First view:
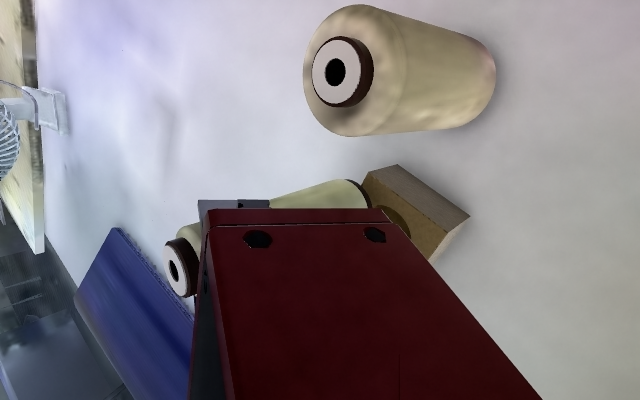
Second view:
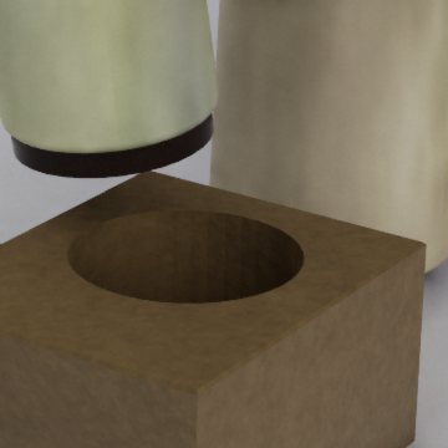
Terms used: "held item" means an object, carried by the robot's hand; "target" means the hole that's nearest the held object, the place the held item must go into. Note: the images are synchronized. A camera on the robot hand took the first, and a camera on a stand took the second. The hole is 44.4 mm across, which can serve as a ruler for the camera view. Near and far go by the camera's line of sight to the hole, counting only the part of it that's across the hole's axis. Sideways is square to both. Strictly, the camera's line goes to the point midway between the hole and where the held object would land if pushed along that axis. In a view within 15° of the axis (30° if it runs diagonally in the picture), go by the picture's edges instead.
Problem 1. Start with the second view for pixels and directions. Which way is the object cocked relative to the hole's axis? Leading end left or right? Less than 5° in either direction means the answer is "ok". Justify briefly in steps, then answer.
Leading end at (113, 137)
20 mm back along its center line: (101, 40)
If it were straight, that would be at (114, 39)
The difference has a component of 12.4 px left
At about 5.28 px/mm, that's 12.4 / 5.28 = 2.3 mm
Its rear end leans asin(2.3 / 20) = 7° that way, so its leading end points right
Answer: right

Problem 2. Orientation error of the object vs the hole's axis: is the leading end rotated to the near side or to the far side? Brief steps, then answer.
Leading end at (113, 137)
20 mm back along its center line: (101, 40)
If it were straight, that would be at (114, 39)
The difference has a component of 1.0 px to the near side
At about 1.65 px/mm, that's 1.0 / 1.65 = 0.6 mm
Its rear end leans asin(0.6 / 20) = 2° that way, so its leading end points to the far side
Answer: far side

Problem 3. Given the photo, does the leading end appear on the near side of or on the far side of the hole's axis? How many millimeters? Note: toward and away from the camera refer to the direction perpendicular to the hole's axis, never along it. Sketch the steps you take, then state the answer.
The second view: leading end at (113, 137), hole at (186, 254)
The first view: leading end at (349, 207), hole at (381, 236)
Let g be the gap along the axis, d the offset away from the second view's camera, and s the offset to the right in the second view
s ≈ -14.0 mm
In the second view it looks 22.5 mm out along the axis: 0.92 g + 0.4 d + 0.01 s = 22.5
In the first view it looks -26.6 mm across the axis (down is positive): -0.86 d + 0.51 s = -26.6
Solving: g = 14.8 mm, d = 22.6 mm
Answer: 22.6 mm to the far side
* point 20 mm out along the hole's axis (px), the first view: (365, 244)
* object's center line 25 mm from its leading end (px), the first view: (323, 217)
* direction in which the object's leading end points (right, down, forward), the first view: [0.72, -0.22, 0.66]
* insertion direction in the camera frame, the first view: [0.63, -0.20, 0.75]
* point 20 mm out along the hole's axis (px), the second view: (188, 155)
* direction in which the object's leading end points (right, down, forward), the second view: [0.06, 0.90, 0.43]
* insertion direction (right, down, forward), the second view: [-0.05, 0.92, 0.39]
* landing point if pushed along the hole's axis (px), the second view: (113, 208)
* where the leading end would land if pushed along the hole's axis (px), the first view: (361, 203)

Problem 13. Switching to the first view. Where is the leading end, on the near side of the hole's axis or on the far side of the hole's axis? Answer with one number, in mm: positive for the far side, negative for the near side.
2.9
